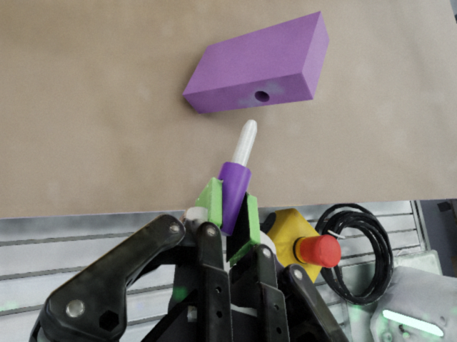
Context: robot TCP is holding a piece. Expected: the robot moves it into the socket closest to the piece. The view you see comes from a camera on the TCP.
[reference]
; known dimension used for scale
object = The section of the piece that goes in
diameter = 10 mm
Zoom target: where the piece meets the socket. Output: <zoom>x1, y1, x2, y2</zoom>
<zoom>200, 50, 330, 180</zoom>
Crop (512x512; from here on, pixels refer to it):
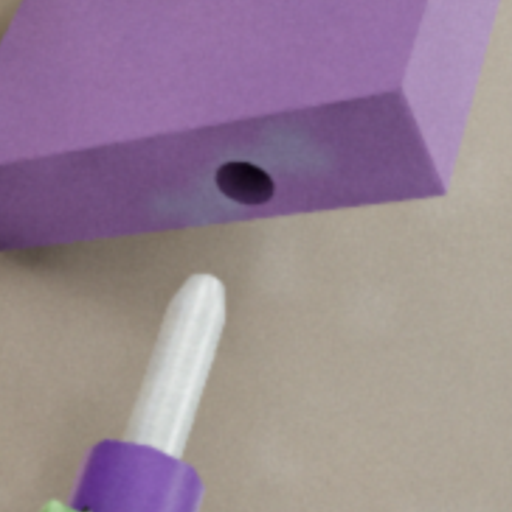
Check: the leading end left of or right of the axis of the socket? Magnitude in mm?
Left, 0.1 mm
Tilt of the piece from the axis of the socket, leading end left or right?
Left
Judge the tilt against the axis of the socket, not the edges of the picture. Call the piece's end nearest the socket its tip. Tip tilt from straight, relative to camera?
4° toward the camera.
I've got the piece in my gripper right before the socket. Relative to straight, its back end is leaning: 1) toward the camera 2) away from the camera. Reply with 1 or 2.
2
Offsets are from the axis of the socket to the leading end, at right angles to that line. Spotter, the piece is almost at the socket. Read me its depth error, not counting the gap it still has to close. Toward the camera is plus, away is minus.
-2.0 mm
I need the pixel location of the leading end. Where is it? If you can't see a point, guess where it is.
(206, 282)
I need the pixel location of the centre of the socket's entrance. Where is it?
(244, 183)
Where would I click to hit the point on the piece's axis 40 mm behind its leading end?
(138, 487)
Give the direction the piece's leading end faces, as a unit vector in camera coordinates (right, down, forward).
[0.30, -0.89, 0.34]
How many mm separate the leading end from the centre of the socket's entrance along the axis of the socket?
21.4 mm
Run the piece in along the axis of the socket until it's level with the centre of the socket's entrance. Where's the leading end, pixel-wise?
(241, 190)
